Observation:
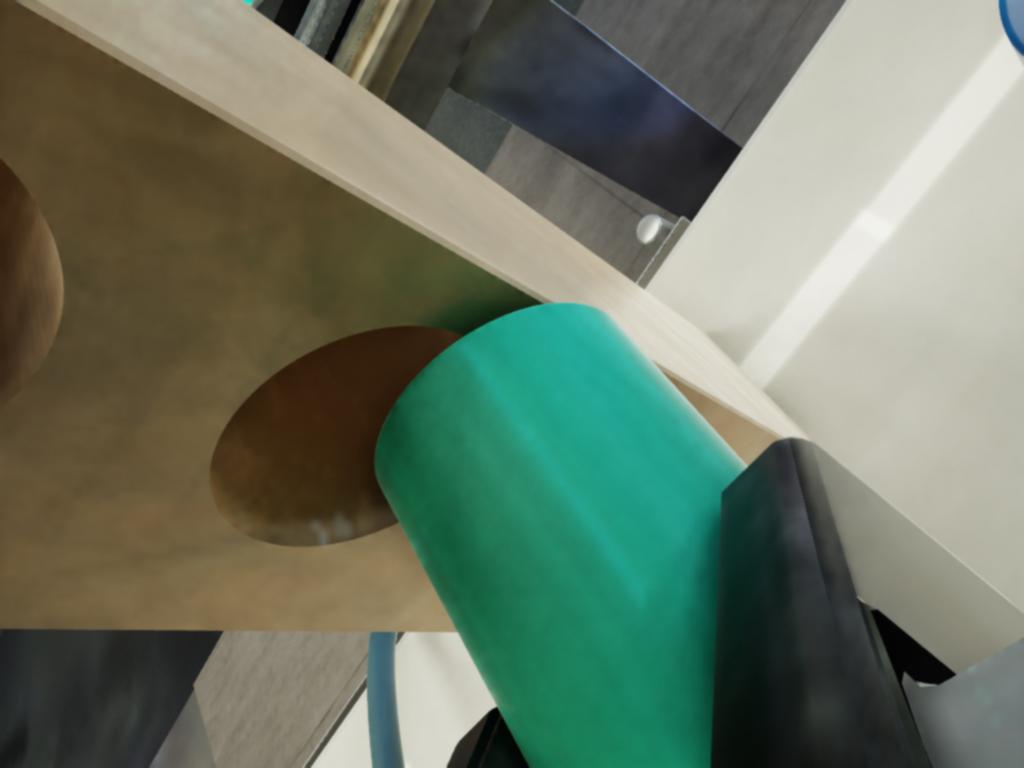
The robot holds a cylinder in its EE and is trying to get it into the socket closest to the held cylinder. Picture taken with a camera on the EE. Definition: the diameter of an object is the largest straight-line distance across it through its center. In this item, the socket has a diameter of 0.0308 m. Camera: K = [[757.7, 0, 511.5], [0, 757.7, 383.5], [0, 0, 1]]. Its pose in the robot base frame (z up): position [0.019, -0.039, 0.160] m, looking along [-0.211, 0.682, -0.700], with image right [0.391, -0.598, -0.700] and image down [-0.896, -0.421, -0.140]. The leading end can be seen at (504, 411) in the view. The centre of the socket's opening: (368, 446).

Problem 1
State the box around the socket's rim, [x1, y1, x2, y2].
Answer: [209, 326, 503, 546]

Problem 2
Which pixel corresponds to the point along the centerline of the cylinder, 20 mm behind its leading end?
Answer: (612, 565)

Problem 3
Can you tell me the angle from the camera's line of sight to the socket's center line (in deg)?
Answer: 51.8

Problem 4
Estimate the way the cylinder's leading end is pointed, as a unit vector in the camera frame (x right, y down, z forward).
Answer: [-0.49, -0.67, 0.55]

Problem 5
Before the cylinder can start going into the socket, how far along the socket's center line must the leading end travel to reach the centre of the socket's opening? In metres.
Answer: 0.0029 m

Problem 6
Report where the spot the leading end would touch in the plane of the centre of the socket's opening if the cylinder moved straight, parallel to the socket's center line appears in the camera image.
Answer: (492, 393)

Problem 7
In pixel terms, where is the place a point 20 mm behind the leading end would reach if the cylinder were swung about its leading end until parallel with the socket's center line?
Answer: (607, 563)

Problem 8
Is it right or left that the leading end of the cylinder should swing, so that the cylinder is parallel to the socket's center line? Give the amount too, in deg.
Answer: 1.1 degrees right

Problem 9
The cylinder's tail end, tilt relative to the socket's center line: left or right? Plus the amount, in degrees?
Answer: 1.1 degrees right

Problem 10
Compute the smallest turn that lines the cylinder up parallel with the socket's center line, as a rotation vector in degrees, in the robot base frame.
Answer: [-3, 1, 1]

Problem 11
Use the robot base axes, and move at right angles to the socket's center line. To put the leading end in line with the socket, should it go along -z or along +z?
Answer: +z

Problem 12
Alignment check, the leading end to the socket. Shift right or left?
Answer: Left

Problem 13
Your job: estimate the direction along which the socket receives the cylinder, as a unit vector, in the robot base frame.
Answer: [0.28, 0.96, 0.00]

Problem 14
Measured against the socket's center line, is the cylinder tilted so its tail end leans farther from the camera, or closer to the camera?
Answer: Farther

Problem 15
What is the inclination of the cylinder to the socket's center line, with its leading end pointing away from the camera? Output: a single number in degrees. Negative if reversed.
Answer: -3.0
